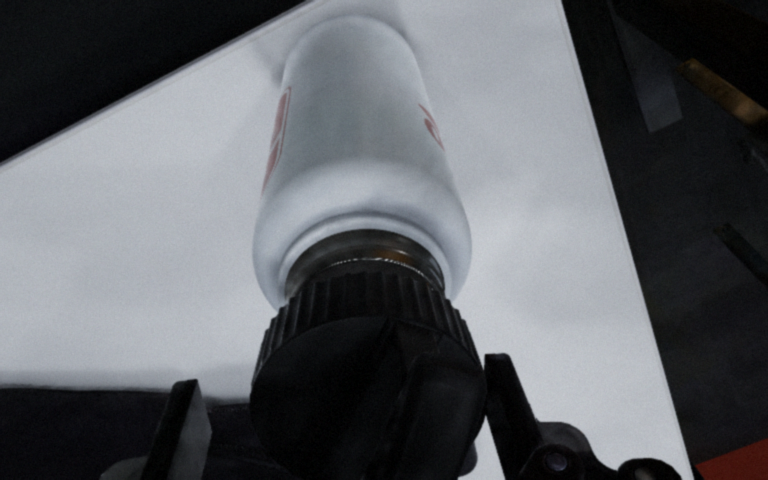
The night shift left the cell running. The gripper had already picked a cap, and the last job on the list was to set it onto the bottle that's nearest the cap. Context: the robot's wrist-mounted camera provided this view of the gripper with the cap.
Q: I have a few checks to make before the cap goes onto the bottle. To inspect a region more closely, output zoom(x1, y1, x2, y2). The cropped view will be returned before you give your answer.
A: zoom(240, 60, 660, 480)
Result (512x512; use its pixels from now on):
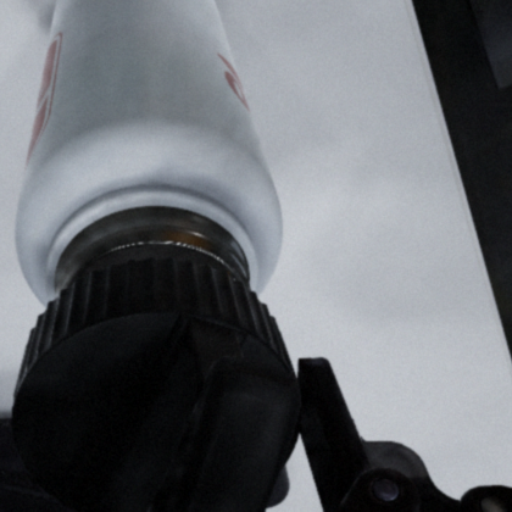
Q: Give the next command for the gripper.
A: Swing the cap's back end 8° further from the camera, pivoting on its leading end. Shift the cap 6.4 mm further from the camera. Then push it straight on.
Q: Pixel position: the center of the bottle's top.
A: (154, 316)
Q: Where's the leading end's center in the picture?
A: (155, 366)
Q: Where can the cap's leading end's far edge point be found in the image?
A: (161, 459)
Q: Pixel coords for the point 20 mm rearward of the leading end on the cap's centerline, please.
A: (158, 420)
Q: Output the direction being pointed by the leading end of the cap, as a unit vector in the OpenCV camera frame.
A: [-0.06, -0.48, 0.88]
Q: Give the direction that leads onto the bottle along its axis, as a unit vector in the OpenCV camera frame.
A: [-0.07, -0.59, 0.80]
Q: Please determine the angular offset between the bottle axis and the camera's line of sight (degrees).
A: 44
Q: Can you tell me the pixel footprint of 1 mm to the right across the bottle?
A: 3.4
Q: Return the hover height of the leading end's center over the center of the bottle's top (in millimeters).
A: 25.3
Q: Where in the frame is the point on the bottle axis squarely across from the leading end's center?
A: (158, 382)
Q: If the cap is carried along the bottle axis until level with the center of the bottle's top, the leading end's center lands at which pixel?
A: (151, 301)
